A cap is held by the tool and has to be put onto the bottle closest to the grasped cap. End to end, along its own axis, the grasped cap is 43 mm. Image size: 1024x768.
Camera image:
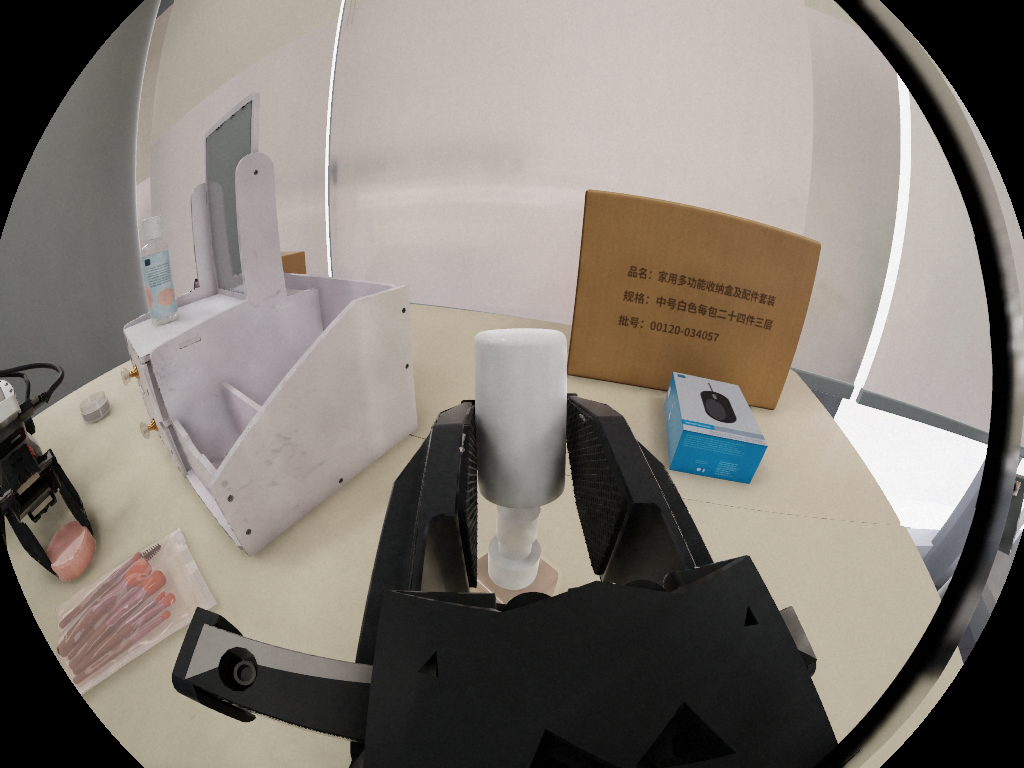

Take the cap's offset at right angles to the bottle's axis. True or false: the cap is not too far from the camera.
True
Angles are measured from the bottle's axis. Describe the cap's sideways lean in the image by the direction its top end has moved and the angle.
Left, 5.3°
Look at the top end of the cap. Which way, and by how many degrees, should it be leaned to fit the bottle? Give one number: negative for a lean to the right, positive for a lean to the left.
-5.3°
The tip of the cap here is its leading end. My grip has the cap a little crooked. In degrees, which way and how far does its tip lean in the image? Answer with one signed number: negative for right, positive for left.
-5.3°
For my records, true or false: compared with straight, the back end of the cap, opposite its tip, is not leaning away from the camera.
False
